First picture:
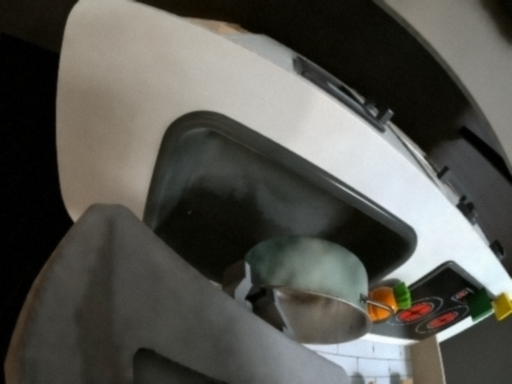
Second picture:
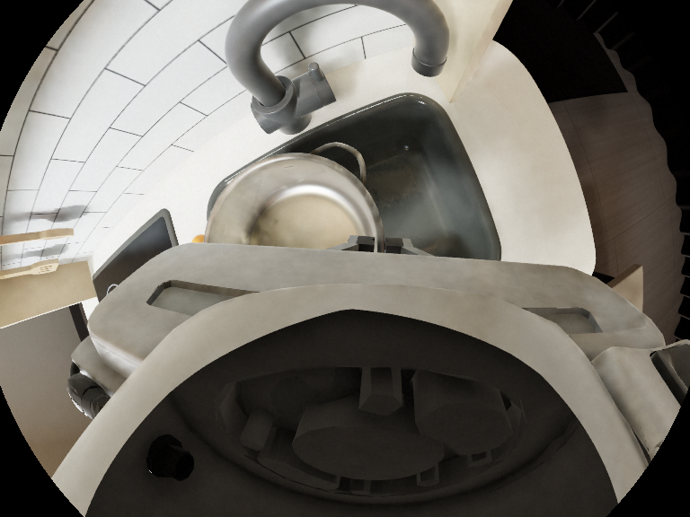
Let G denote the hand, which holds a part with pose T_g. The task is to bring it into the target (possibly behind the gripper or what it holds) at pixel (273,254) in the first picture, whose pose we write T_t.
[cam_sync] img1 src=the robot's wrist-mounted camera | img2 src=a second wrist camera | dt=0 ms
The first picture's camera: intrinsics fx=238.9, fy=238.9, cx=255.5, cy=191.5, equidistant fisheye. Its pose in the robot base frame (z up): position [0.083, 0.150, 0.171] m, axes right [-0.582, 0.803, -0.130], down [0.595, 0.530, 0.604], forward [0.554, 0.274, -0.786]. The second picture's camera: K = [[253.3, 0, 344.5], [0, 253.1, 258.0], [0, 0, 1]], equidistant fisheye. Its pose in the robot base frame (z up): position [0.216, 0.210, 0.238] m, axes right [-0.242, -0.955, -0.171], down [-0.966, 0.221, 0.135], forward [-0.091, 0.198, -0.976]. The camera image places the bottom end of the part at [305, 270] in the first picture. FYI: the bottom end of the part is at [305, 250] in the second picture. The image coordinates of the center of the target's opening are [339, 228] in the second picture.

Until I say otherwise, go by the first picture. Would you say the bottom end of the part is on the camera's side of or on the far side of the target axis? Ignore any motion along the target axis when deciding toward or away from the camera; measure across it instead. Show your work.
Leading end at [305, 270], target at [273, 254]
Gap along the axis ≈ 8.4 mm
Pushed straight in, it lands at [305, 262]
Its miss has a component of 7.2 px away from the camera
Scale that way ≈ 0.66 px/mm
Offset = 7.2 / 0.66 = 10.9 mm
So: far side

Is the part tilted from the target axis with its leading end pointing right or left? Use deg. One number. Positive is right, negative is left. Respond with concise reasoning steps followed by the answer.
Leading end at [305, 270]
50 mm back along its center line: [294, 321]
If it were straight, that would be at [304, 321]
The difference has a component of 9.8 px left
At about 1.28 px/mm, that's 9.8 / 1.28 = 7.7 mm
Its tail end leans asin(7.7 / 50) = 9° that way, so its leading end points right
So: 9

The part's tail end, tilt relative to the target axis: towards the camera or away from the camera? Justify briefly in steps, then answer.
If it were straight, the part would be seen about 56° from end-on
It's seen about 58° from end-on
Its tail end leans 58 - 56 = 2° away from the camera, so its leading end points towards the camera
So: away
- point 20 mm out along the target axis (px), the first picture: [271, 272]
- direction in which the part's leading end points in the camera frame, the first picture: [0.28, -0.63, 0.73]
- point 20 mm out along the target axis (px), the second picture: [334, 228]
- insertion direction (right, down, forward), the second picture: [0.17, -0.13, 0.98]
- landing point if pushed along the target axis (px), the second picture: [308, 249]
